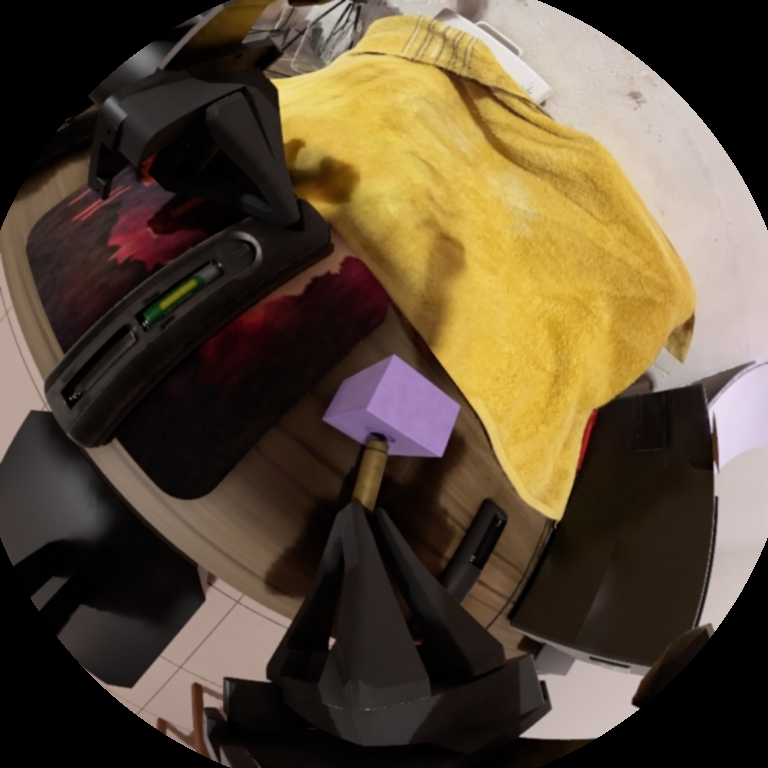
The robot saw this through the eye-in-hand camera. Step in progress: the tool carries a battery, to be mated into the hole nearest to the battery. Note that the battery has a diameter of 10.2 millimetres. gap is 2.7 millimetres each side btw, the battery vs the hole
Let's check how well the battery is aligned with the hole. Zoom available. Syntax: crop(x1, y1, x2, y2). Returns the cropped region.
crop(300, 380, 440, 520)
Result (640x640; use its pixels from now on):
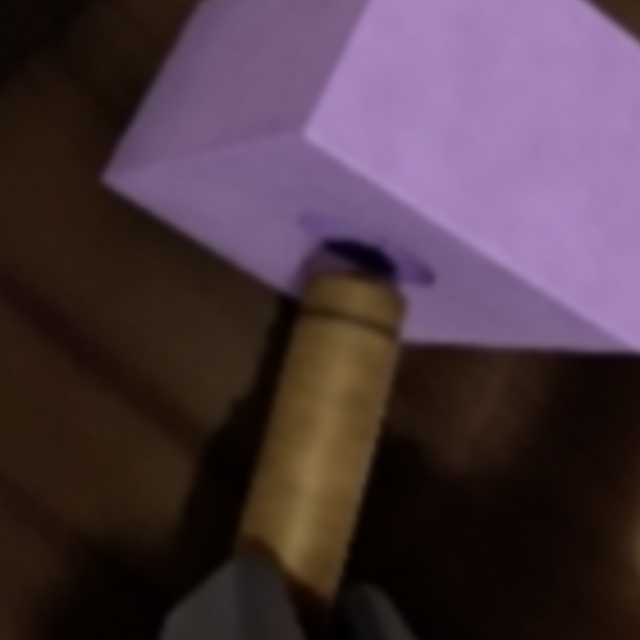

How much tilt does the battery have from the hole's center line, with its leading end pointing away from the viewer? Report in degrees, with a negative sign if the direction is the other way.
0

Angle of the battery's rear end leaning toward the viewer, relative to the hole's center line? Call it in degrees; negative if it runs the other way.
0

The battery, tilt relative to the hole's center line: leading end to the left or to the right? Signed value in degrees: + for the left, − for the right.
10

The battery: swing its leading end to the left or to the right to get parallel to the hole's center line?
right

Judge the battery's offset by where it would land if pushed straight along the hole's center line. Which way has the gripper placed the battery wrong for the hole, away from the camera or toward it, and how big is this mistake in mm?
Toward the camera, 5.0 mm.

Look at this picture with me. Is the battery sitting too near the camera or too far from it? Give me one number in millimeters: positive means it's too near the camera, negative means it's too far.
+5.0 mm

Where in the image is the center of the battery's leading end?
(362, 276)

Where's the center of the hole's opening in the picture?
(366, 250)

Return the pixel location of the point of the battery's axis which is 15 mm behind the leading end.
(323, 422)

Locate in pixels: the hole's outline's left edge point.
(297, 217)

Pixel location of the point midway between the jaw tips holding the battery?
(275, 597)

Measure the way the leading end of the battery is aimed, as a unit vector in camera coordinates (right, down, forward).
[0.24, -0.88, 0.41]

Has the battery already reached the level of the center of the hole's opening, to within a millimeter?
no

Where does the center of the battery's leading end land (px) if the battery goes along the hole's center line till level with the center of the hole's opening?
(378, 242)

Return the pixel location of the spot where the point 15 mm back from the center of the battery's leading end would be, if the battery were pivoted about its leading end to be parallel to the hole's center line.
(297, 413)
